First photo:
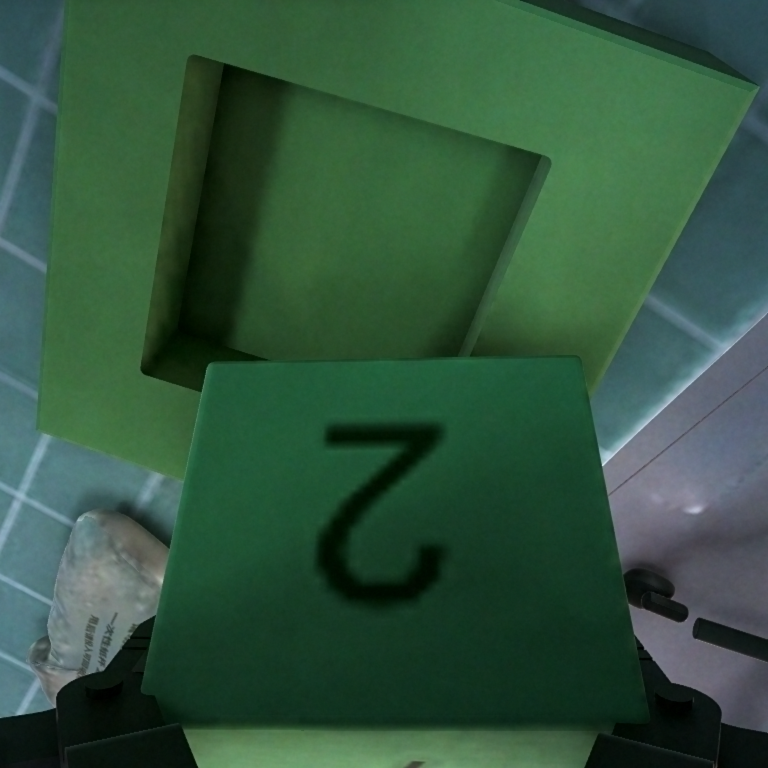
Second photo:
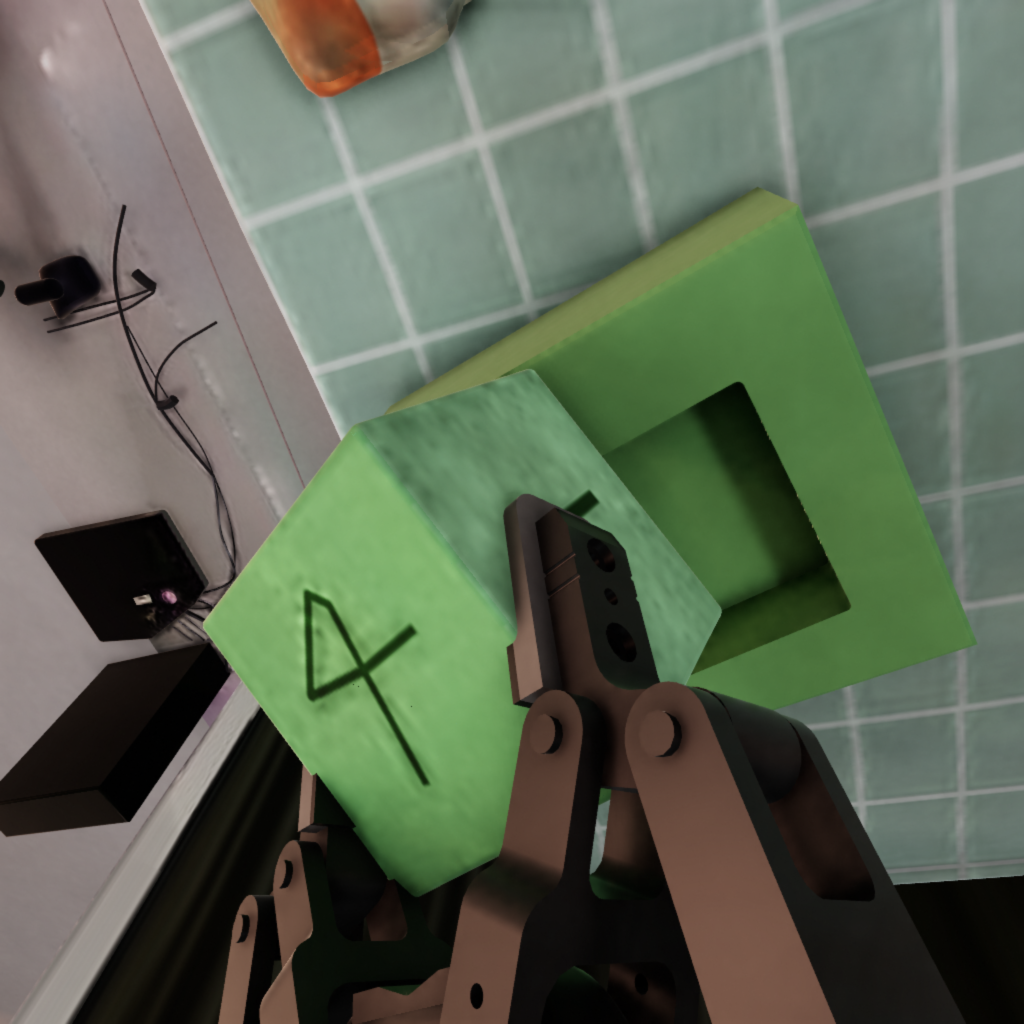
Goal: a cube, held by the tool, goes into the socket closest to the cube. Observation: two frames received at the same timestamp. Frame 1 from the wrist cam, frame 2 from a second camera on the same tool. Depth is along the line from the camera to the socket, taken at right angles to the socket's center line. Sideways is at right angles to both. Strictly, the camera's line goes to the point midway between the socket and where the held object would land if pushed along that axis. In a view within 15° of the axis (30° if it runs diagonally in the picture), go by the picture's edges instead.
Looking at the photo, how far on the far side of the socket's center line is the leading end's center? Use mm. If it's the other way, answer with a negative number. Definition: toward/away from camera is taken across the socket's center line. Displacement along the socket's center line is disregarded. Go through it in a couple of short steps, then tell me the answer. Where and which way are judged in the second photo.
The second photo: leading end at (536, 565), socket at (674, 563)
The first photo: leading end at (389, 462), socket at (321, 279)
Let g be the gap along the axis, d the offset away from the second photo's camera, and s the offset to the right in the second photo
s ≈ -36.5 mm
In the second photo it looks -4.0 mm out along the axis: 0.55 g + 0.82 d + 0.14 s = -4.0
In the first photo it looks 25.9 mm out along the axis: 0.45 g - 0.87 d - 0.22 s = 25.9
Solving: g = 18.4 mm, d = -11.0 mm
=> -11.0
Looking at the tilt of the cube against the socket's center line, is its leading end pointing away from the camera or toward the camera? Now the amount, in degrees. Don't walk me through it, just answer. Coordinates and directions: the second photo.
away, 10°
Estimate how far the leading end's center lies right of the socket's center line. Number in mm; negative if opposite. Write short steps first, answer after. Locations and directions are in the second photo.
Leading end at (536, 565), socket at (674, 563)
Gap along the axis ≈ 18.3 mm
Pushed straight in, it lands at (542, 528)
Its miss has a component of 132.5 px left
Scale that way ≈ 3.63 px/mm
Offset = 132.5 / 3.63 = 36.5 mm
=> -36.5
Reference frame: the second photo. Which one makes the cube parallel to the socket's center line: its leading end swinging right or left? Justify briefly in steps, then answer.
Leading end at (536, 565)
50 mm back along its center line: (424, 660)
If it were straight, that would be at (513, 707)
The difference has a component of 88.6 px left
At about 5.05 px/mm, that's 88.6 / 5.05 = 17.5 mm
Its rear end leans asin(17.5 / 50) = 20° that way, so its leading end points right
=> left
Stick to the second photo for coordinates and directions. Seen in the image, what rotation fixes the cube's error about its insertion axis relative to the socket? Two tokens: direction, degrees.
clockwise 14
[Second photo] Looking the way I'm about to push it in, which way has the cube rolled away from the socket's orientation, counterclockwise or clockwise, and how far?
Counterclockwise, 14°.
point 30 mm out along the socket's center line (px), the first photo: (283, 341)
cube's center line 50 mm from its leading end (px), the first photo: (386, 702)
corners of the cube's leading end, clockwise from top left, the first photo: (203, 344), (582, 351), (519, 545), (253, 539)
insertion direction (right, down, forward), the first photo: [0.16, -0.50, 0.85]
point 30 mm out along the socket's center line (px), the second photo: (685, 631)
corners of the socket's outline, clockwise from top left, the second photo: (488, 507), (741, 380), (857, 618), (624, 701)
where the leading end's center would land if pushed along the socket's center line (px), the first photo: (401, 416)
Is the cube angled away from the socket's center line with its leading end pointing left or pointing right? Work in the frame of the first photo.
left
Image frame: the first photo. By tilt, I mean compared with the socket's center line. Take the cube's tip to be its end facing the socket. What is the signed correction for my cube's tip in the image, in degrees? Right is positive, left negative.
15°
